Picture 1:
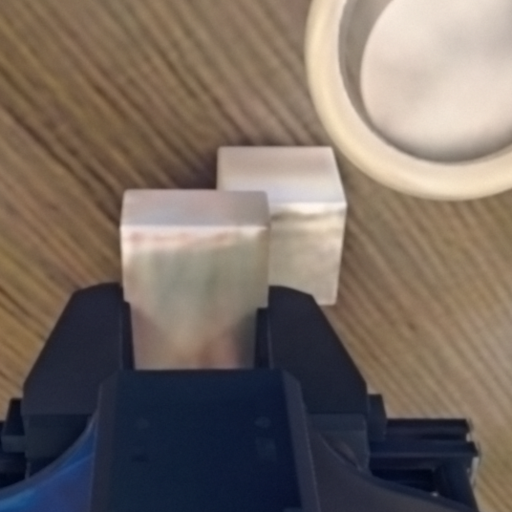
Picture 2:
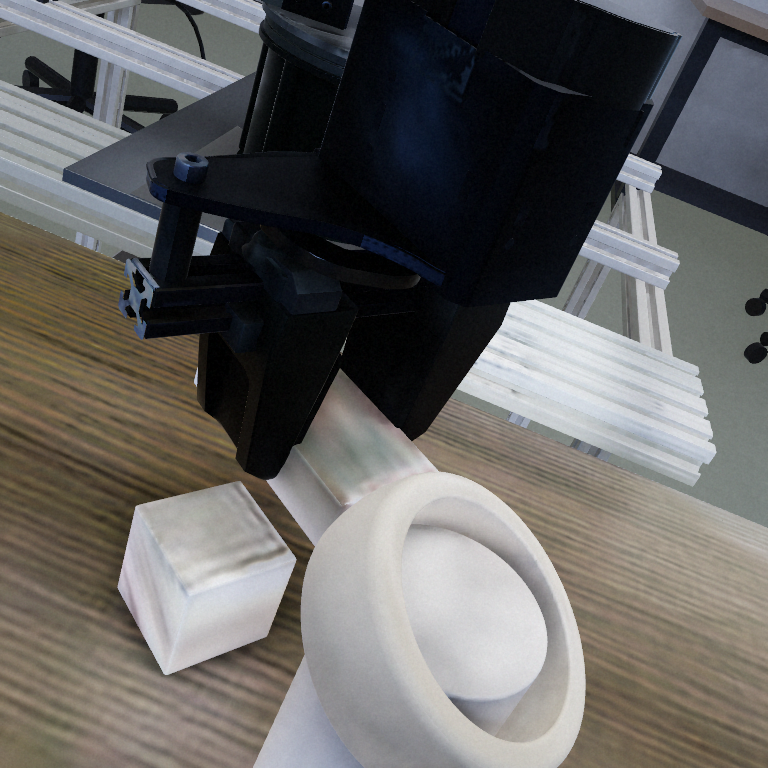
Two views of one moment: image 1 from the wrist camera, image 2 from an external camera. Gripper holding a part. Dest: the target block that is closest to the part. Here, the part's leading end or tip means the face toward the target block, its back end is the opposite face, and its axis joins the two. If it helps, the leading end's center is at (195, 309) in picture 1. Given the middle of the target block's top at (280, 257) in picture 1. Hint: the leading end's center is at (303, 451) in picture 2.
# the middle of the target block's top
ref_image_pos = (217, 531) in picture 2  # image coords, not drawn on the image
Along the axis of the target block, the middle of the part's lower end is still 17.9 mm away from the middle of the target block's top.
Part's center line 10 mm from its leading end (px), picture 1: (195, 337)
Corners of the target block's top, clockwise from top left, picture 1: (220, 202), (347, 202), (336, 307), (218, 307)
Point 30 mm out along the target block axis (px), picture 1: (291, 334)
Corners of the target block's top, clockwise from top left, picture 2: (133, 502), (241, 477), (300, 559), (189, 595)
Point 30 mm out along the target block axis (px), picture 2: (247, 433)
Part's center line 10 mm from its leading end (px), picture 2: (314, 419)
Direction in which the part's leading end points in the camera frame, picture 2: [-0.32, 0.78, 0.53]
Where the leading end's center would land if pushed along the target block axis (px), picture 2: (284, 505)
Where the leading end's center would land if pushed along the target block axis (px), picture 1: (195, 265)
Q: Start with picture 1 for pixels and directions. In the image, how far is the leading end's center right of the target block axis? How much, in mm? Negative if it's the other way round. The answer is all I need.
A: -20
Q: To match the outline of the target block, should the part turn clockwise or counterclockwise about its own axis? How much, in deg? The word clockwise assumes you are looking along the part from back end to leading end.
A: 0°
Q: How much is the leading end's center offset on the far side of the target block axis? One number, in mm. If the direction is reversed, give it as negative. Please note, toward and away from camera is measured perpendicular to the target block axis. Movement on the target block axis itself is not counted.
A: 1
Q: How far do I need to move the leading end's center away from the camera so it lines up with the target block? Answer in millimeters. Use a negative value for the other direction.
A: -1
